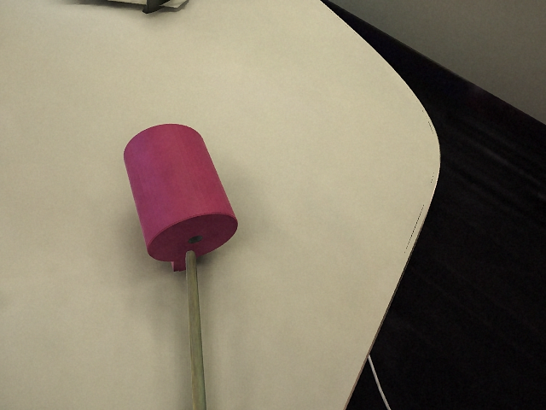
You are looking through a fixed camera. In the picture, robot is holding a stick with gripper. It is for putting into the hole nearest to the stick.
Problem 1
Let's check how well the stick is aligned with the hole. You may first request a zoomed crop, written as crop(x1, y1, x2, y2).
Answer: crop(130, 220, 230, 320)
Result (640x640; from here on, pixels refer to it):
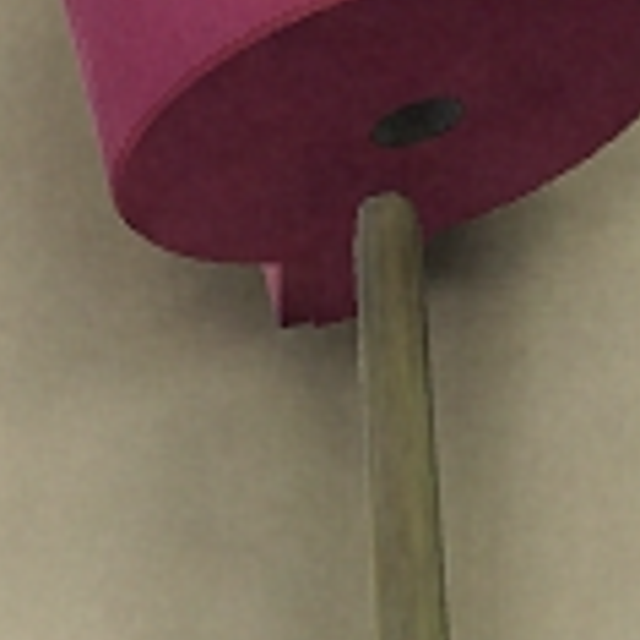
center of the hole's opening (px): [418, 122]
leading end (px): [385, 200]
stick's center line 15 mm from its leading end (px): [398, 407]
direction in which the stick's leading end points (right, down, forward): [-0.18, -0.87, 0.46]
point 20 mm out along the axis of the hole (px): [506, 382]
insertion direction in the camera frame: [-0.40, -0.81, 0.43]
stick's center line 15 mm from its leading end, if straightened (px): [448, 392]
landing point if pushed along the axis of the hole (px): [376, 171]
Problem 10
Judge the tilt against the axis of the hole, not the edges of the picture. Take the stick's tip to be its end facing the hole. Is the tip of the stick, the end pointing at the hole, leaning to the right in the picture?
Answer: Yes
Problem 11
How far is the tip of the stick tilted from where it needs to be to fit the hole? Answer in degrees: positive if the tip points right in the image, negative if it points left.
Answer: +13°
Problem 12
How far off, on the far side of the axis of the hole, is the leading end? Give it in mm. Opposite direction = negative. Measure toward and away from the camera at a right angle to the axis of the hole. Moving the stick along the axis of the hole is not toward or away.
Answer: 5
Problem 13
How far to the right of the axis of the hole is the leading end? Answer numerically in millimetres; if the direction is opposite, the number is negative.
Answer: -4
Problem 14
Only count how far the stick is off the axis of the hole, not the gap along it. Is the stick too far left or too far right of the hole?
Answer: left
